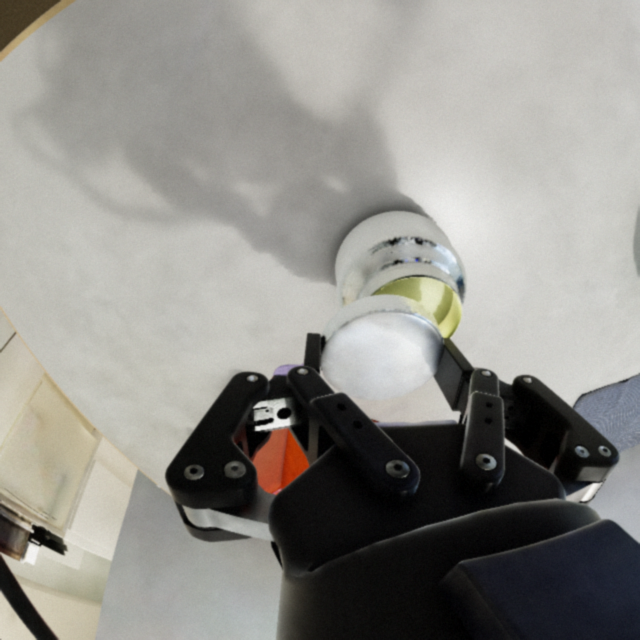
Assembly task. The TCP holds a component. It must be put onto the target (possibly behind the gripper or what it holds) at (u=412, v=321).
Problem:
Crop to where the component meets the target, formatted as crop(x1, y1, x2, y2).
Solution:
crop(260, 230, 520, 490)
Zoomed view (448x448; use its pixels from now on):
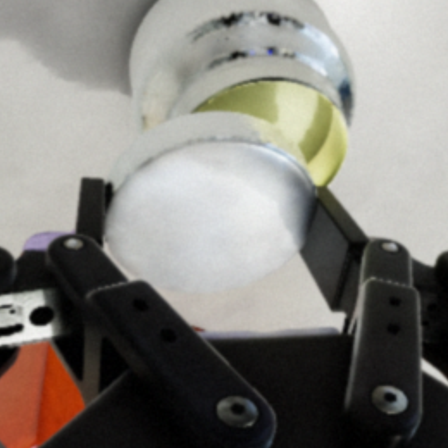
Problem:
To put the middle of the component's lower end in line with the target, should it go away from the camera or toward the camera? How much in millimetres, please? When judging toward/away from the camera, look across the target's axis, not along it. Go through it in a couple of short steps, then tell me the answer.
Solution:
Leading end at [207, 198], target at [262, 157]
Gap along the axis ≈ 9.3 mm
Pushed straight on, it lands at [204, 178]
Its miss has a component of 7.1 px away from the camera
Scale that way ≈ 2.37 px/mm
Offset = 7.1 / 2.37 = 3.0 mm
So: 3.0 mm toward
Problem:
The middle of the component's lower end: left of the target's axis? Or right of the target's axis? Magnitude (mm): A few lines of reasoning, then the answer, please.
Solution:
Leading end at [207, 198], target at [262, 157]
Gap along the axis ≈ 9.3 mm
Pushed straight on, it lands at [204, 178]
Its miss has a component of 60.9 px left
Scale that way ≈ 3.15 px/mm
Offset = 60.9 / 3.15 = 19.3 mm
So: 19.3 mm left
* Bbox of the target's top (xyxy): [170, 80, 348, 222]
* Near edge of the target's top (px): [247, 80]
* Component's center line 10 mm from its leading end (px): [211, 221]
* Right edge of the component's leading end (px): [308, 173]
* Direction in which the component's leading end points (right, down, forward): [0.02, -0.61, 0.79]
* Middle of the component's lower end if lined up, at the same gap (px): [267, 177]
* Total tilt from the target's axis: 2 degrees
